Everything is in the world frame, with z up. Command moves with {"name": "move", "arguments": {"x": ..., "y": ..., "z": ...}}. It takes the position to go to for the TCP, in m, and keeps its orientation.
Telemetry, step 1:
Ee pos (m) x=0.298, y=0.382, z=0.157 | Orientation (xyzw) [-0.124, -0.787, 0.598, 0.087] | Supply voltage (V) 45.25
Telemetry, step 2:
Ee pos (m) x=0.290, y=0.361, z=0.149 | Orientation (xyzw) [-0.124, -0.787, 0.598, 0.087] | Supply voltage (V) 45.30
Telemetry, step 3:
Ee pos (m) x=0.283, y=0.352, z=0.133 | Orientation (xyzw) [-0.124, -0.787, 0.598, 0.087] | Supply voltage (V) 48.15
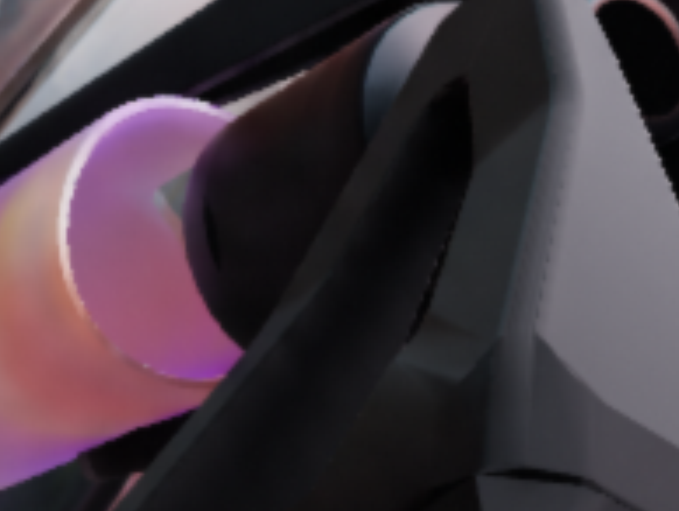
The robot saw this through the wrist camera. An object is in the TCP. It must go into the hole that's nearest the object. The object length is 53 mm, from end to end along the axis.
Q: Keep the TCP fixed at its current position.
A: {"name": "move", "arguments": {"x": 0.283, "y": 0.352, "z": 0.133}}

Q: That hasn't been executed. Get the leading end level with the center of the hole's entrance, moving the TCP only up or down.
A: {"name": "move", "arguments": {"x": 0.283, "y": 0.352, "z": 0.121}}
